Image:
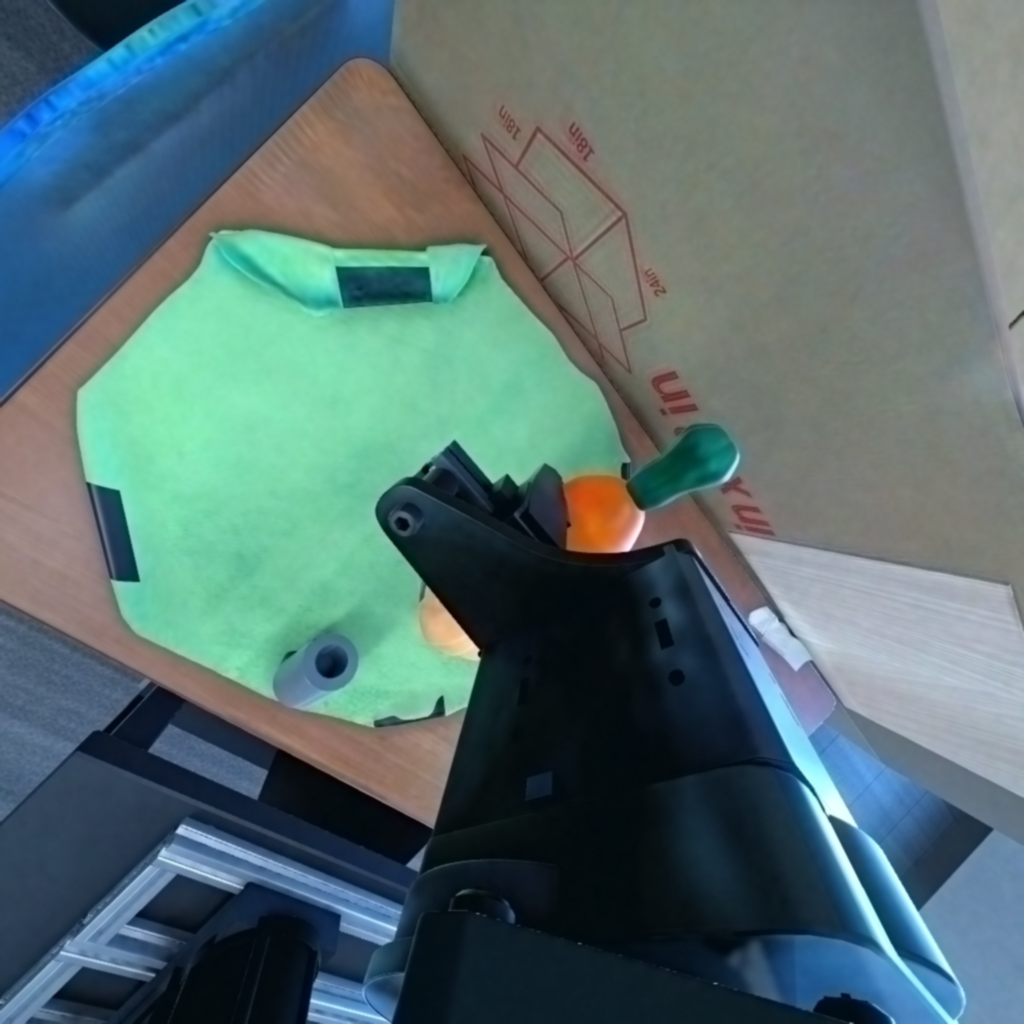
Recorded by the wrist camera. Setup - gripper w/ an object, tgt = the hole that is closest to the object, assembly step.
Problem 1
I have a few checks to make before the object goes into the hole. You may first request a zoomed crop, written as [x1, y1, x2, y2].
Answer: [290, 530, 480, 720]
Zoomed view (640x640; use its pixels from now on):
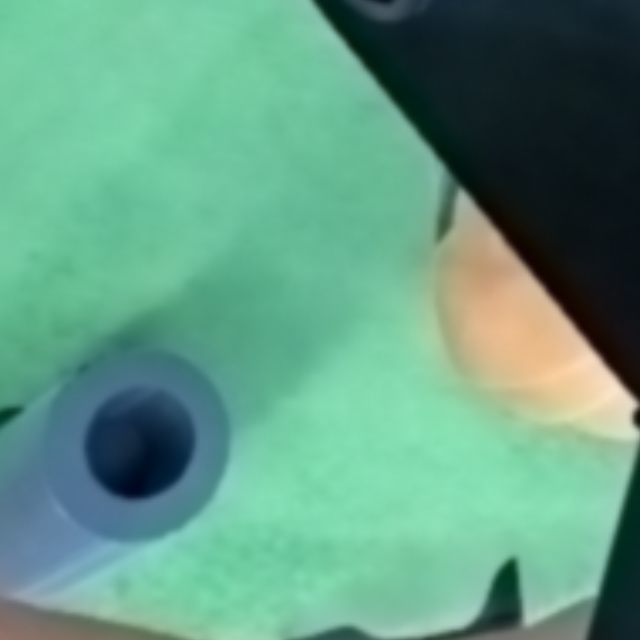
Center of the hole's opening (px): (141, 441)
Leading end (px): (513, 242)
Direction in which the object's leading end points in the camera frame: [-0.71, 0.49, 0.51]
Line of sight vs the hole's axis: 27°
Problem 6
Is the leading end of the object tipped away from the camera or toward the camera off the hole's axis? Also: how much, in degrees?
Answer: Toward, 1°
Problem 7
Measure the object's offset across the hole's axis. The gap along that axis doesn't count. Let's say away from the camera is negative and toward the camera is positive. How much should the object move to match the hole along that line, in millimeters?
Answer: +2.7 mm
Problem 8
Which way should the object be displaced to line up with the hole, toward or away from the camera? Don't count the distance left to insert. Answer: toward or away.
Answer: toward
